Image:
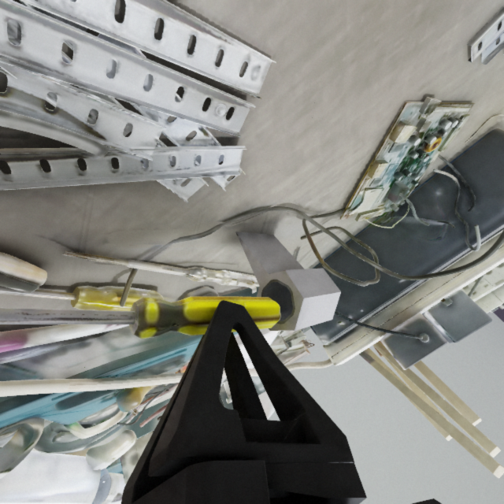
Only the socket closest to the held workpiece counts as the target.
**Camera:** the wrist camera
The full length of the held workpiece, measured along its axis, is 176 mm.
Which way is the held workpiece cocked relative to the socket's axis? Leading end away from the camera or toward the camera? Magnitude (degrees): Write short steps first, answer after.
If it were straight, the held workpiece would be seen about 43° from end-on
It's seen about 47° from end-on
Its rear end leans 47 - 43 = 4° away from the camera, so its leading end points toward the camera
Answer: Toward, 4°
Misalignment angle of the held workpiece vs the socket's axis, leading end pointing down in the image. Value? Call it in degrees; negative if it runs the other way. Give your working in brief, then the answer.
Leading end at [275, 312]
50 mm back along its center line: [207, 313]
If it were straight, that would be at [211, 326]
The difference has a component of 12.7 px up in the image
At about 1.93 px/mm, that's 12.7 / 1.93 = 6.6 mm
Its rear end leans asin(6.6 / 50) = 8° that way, so its leading end points down in the image
Answer: 8
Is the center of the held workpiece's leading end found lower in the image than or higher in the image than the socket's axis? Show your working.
Leading end at [275, 312], socket at [277, 301]
Gap along the axis ≈ 3.3 mm
Pushed straight in, it lands at [278, 311]
Its miss has a component of 10.7 px down in the image
Scale that way ≈ 1.55 px/mm
Offset = 10.7 / 1.55 = 6.9 mm
Answer: Lower
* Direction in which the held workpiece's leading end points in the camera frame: [0.79, 0.12, 0.61]
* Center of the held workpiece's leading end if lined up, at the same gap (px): [273, 301]
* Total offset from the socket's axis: 6.9 mm
